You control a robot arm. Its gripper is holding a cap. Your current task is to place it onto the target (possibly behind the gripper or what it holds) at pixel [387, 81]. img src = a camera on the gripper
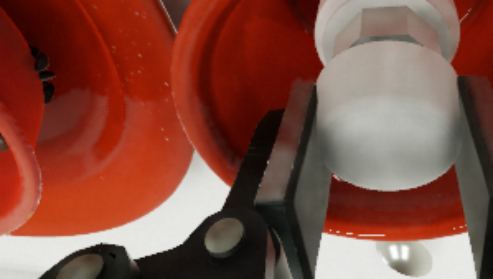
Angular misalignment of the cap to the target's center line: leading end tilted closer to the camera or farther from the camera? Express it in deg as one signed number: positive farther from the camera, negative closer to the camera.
-6.3

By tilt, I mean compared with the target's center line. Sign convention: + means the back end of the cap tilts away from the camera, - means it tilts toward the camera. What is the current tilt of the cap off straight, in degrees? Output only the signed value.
+6.3

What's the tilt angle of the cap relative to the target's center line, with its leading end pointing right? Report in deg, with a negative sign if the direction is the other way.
-0.5

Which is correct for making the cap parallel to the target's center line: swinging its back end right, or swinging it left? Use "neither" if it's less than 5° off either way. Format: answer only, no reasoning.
neither

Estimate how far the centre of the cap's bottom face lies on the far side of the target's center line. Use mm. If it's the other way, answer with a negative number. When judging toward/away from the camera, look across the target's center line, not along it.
+2

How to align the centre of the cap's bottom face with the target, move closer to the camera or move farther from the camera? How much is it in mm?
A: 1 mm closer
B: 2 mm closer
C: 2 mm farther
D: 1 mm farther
B

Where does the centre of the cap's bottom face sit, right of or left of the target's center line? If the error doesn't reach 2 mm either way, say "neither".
neither
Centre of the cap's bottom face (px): [386, 96]
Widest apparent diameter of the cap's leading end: 144 px
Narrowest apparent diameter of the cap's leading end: 98 px
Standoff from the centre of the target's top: 3 mm
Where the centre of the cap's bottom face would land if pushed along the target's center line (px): [386, 86]
